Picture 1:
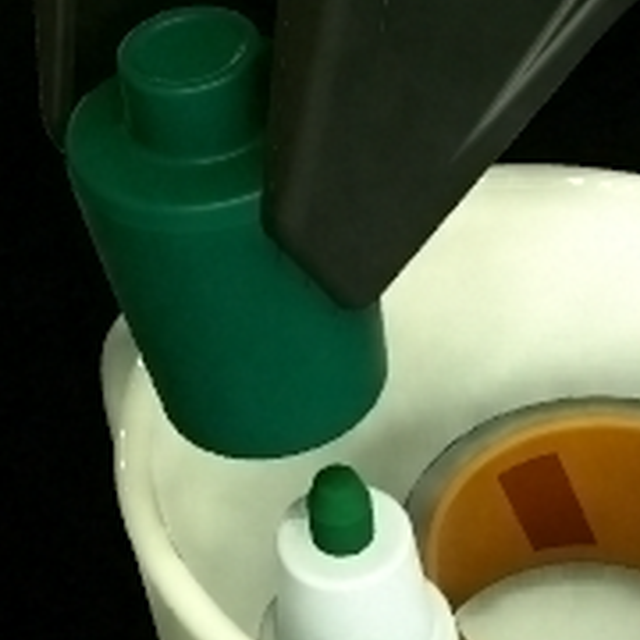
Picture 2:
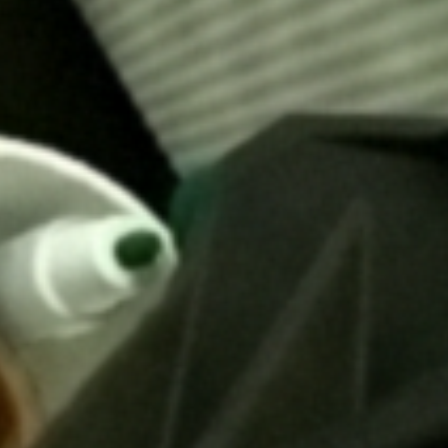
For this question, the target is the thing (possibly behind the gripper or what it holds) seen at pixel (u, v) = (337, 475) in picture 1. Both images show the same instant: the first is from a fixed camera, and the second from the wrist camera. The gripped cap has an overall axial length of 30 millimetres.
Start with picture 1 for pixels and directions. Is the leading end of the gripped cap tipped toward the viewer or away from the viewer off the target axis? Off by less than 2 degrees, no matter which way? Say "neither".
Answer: neither
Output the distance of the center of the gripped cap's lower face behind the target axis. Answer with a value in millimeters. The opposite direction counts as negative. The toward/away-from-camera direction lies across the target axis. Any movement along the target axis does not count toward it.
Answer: -0.5
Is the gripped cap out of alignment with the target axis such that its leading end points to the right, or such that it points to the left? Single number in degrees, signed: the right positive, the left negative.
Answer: 9.2
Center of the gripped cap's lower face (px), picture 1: [276, 382]
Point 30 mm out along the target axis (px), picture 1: [330, 168]
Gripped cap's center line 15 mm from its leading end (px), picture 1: [234, 228]
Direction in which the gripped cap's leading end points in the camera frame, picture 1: [0.04, 0.64, 0.77]
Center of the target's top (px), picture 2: [153, 244]
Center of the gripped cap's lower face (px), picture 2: [218, 228]
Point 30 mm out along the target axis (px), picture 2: [271, 218]
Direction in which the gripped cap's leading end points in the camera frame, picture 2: [-0.69, 0.18, 0.70]
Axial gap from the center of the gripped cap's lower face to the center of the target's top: 10.6 mm
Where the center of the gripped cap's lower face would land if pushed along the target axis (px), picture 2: [179, 236]
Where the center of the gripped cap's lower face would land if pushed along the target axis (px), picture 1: [281, 481]
